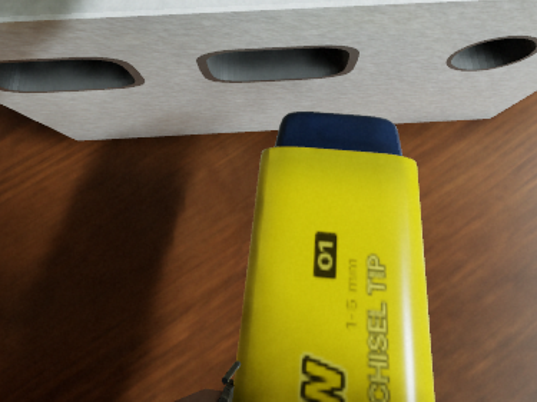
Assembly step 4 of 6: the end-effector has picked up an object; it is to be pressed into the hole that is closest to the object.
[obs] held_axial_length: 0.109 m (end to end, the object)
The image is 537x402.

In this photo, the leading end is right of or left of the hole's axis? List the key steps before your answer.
Leading end at (337, 122), hole at (278, 65)
Gap along the axis ≈ 12.1 mm
Pushed straight in, it lands at (330, 55)
Its miss has a component of 52.8 px right
Scale that way ≈ 5.52 px/mm
Offset = 52.8 / 5.52 = 9.6 mm
Answer: right
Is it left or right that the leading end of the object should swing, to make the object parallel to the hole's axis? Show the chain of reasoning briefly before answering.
Leading end at (337, 122)
30 mm back along its center line: (332, 334)
If it were straight, that would be at (358, 330)
The difference has a component of 28.1 px left
At about 7.39 px/mm, that's 28.1 / 7.39 = 3.8 mm
Its tail end leans asin(3.8 / 30) = 7° that way, so its leading end points right
Answer: left
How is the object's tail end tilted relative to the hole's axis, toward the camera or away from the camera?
toward
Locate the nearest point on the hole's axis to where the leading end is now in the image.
(281, 130)
